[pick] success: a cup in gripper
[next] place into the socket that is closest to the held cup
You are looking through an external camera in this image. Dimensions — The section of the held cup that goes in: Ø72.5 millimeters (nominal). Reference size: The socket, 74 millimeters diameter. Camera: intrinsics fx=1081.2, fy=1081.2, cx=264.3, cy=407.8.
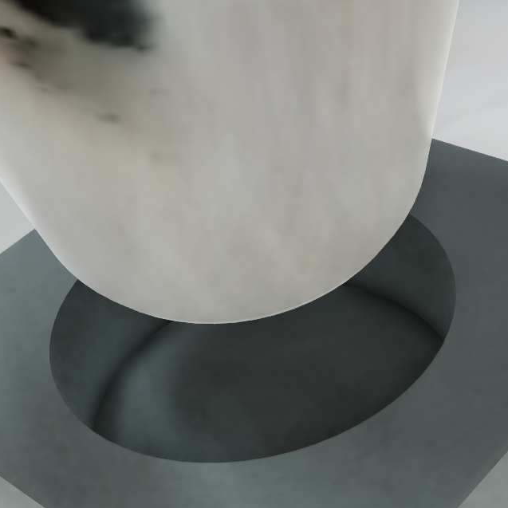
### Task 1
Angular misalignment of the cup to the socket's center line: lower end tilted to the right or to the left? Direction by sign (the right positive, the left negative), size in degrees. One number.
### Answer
-1
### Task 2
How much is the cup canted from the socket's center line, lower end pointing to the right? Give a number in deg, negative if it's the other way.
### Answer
-1
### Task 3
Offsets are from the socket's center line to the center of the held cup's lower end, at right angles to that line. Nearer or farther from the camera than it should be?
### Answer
farther
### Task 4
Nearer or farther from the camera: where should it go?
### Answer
nearer
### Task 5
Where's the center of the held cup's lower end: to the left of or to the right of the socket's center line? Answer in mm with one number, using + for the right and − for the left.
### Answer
3
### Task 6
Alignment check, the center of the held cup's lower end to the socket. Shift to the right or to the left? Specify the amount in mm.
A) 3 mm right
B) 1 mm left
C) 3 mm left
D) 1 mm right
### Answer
C
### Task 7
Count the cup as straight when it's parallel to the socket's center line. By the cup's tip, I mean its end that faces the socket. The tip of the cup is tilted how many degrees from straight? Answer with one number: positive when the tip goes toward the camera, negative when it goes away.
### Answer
-17°
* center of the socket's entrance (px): [247, 306]
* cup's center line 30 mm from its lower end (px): [199, 36]
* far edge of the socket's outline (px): [220, 193]
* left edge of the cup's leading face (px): [46, 211]
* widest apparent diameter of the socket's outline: 414 px
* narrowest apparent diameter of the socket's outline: 266 px
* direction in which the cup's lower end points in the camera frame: [0.11, 0.45, 0.89]
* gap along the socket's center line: 22 mm
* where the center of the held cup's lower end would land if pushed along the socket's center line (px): [253, 266]
